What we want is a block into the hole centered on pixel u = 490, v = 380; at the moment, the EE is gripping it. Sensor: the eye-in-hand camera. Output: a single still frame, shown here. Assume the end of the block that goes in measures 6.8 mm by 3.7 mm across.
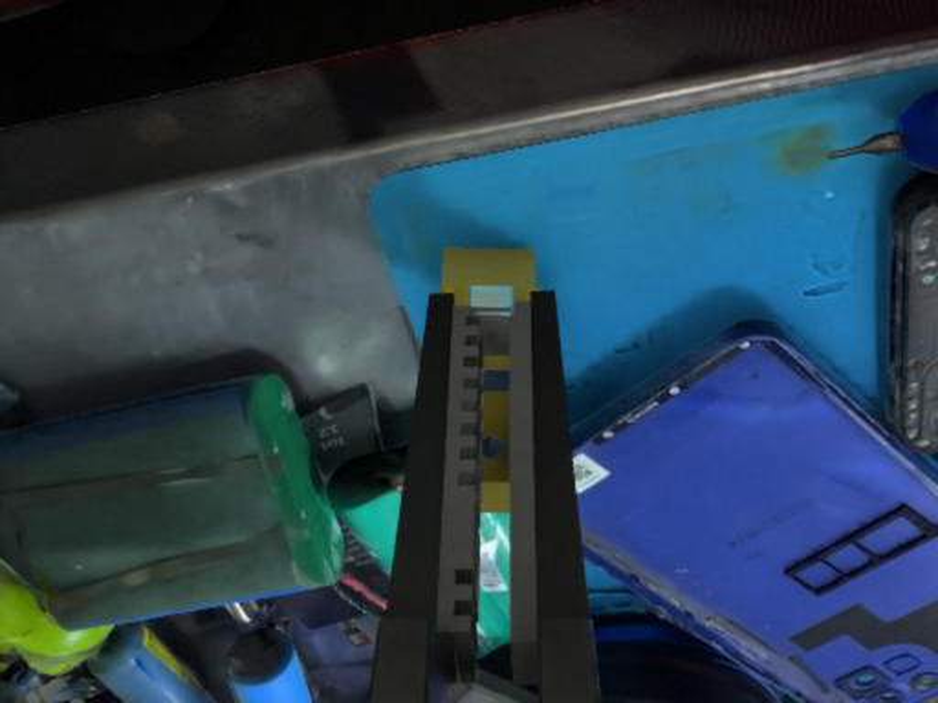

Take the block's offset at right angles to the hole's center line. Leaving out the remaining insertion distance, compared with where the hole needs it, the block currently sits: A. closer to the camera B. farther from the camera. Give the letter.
A

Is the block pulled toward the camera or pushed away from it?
pulled
